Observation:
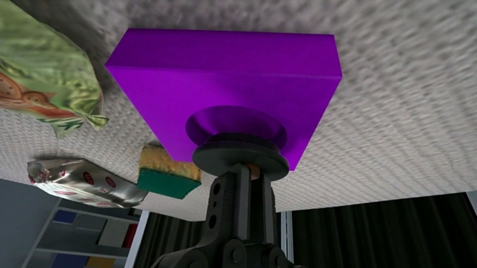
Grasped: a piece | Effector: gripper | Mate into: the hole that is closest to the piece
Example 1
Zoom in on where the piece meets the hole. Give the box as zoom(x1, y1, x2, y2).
zoom(130, 40, 320, 230)
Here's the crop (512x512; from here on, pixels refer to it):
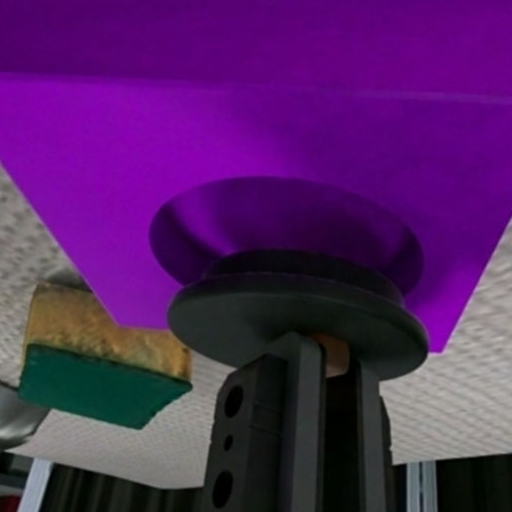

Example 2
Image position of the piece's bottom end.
(301, 296)

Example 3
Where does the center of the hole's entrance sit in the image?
(284, 263)

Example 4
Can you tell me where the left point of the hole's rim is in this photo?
(150, 246)

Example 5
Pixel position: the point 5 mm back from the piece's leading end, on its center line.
(299, 316)

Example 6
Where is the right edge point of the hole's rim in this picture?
(419, 279)

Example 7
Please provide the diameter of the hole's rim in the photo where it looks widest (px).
276

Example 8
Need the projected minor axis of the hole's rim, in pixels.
140

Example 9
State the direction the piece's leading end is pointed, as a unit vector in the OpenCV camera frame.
[0.13, -0.88, 0.46]

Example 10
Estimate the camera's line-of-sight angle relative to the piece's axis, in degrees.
67

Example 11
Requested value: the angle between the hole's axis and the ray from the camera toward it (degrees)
60

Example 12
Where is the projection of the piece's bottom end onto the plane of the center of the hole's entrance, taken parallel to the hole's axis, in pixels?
(303, 281)

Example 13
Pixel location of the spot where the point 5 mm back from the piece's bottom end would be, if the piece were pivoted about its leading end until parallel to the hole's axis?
(299, 315)

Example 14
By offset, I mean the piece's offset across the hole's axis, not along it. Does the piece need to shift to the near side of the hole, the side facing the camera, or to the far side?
near

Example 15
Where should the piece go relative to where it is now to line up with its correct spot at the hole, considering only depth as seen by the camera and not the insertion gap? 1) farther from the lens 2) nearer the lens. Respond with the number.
2

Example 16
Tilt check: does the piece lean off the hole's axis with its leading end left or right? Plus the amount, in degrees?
1° right

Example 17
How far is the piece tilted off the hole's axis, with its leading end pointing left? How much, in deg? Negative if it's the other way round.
-1

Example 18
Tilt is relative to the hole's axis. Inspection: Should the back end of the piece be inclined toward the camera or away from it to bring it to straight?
The back end should be inclined 3° toward the camera.

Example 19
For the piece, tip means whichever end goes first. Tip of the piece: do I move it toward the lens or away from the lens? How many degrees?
Away from the lens, 3°

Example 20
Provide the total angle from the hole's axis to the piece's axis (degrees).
4
